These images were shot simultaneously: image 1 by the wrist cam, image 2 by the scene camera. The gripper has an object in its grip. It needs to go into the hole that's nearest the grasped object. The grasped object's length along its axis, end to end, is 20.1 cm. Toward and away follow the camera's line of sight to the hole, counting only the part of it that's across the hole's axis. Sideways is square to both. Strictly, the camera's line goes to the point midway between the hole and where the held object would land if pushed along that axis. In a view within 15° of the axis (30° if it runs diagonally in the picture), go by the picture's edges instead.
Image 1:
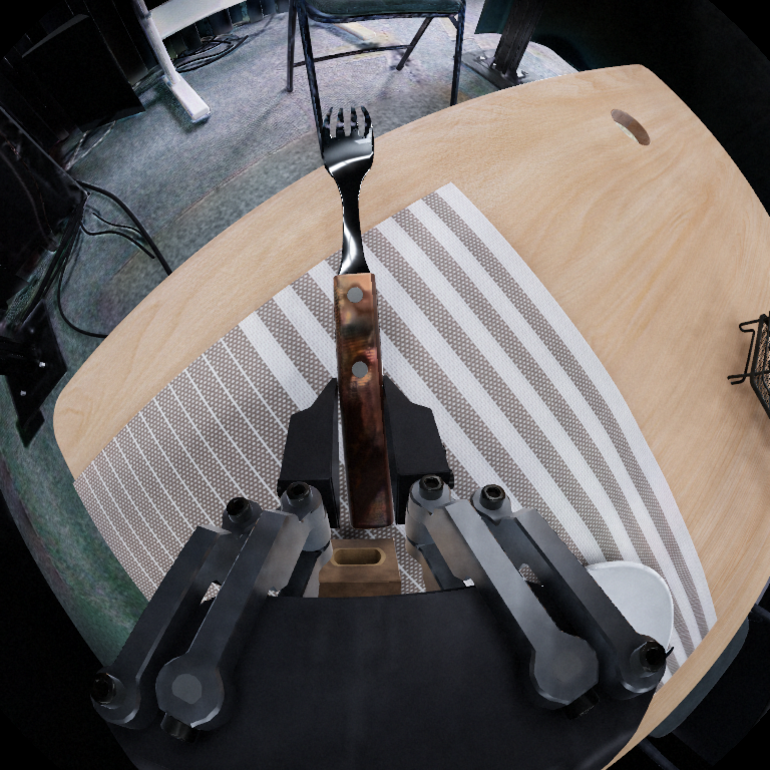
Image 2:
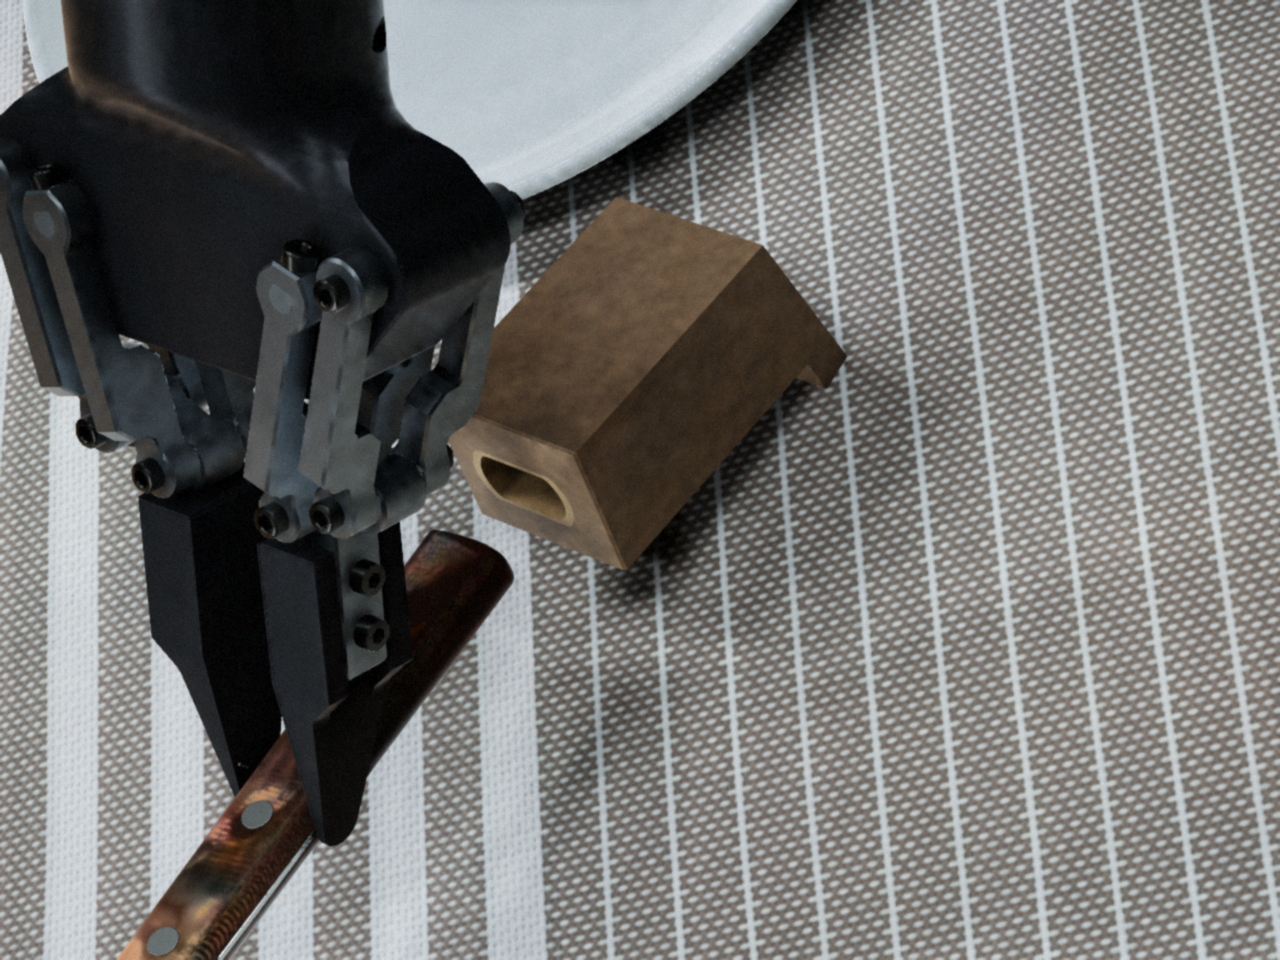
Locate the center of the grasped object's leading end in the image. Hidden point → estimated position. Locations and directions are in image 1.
(372,526)
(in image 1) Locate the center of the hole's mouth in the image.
(357,556)
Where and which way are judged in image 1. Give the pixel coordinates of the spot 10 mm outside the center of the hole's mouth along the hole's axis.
(356,536)
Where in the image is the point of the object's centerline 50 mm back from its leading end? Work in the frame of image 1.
(362,405)
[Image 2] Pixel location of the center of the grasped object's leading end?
(478,547)
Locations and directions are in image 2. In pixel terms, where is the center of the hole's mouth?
(523,488)
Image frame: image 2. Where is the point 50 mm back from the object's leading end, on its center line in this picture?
(314,769)
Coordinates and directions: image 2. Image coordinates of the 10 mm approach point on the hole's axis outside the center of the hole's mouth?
(487,528)
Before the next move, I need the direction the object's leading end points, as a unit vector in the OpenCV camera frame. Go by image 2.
[0.54, -0.74, 0.41]
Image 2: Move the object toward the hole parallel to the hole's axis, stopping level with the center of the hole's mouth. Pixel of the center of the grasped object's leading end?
(511,510)
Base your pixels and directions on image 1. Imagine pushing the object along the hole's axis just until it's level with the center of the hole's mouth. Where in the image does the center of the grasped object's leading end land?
(372,544)
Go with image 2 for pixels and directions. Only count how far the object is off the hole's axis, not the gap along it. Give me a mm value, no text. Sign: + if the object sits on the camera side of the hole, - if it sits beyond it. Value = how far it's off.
-10.5
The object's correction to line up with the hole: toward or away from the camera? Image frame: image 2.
Toward
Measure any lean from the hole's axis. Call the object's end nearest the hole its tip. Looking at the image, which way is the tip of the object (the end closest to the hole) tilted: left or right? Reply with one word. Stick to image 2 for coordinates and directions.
left
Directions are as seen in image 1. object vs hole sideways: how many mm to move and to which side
6.4 mm, left
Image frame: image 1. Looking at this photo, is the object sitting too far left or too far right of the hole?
It's sitting too far right.
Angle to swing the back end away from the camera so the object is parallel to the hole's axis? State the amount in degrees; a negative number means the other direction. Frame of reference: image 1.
-4
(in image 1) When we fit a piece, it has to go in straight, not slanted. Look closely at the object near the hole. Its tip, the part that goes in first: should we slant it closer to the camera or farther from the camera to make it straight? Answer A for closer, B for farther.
B
